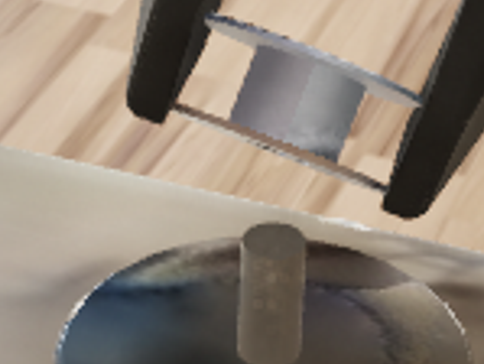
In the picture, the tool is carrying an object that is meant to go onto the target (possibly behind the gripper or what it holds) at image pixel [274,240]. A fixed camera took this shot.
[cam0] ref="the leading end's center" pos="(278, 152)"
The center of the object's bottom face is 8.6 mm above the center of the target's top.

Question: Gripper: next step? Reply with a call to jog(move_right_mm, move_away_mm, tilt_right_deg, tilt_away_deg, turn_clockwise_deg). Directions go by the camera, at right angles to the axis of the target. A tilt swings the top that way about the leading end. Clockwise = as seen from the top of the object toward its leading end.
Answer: jog(0.0, -0.9, -19, -34, 0)
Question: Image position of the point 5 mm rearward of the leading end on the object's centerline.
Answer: (299, 98)
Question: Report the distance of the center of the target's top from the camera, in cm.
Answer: 19.9 cm
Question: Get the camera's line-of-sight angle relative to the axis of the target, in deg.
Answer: 55
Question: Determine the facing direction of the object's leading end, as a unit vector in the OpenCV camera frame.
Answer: [-0.36, 0.93, -0.05]
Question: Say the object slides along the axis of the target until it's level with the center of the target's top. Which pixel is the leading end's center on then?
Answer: (274, 234)
